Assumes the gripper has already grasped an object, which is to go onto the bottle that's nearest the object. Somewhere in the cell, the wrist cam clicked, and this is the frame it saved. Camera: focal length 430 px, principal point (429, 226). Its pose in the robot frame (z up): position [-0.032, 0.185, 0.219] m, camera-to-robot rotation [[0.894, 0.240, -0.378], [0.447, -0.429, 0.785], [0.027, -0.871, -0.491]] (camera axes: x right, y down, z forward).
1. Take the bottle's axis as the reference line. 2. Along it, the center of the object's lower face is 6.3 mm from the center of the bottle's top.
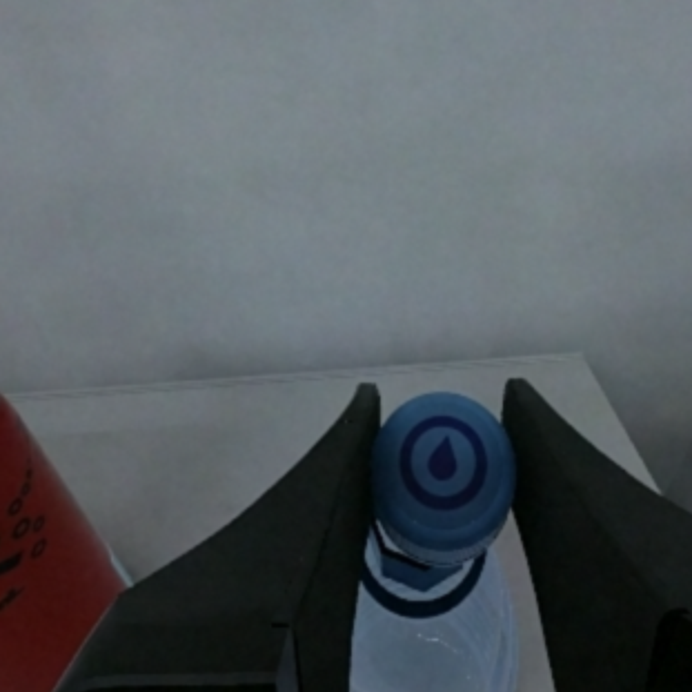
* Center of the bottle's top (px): (420, 505)
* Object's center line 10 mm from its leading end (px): (442, 465)
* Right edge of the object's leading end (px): (510, 485)
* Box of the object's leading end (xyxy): [372, 412, 510, 567]
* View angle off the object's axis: 16.8 degrees
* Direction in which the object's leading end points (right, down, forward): [-0.01, 0.73, 0.68]
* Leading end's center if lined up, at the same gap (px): (421, 489)
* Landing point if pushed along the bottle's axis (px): (440, 496)
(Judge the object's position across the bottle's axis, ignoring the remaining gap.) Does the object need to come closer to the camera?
Yes.
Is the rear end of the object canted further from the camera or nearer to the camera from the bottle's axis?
Nearer
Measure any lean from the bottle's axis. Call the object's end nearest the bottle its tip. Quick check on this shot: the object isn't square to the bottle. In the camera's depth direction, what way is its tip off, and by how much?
Away from the camera, 13.4°
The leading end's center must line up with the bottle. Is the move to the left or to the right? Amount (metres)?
0.0044 m left
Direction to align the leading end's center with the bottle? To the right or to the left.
Left
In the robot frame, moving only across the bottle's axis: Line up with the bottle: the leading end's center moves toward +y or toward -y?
-y
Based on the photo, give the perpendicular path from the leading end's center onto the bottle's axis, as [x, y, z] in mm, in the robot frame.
[-3.2, -3.9, 0.0]
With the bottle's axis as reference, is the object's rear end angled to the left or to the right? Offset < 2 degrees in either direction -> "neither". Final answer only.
neither
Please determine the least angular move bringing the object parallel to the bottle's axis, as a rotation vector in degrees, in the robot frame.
[-12, -5, 0]
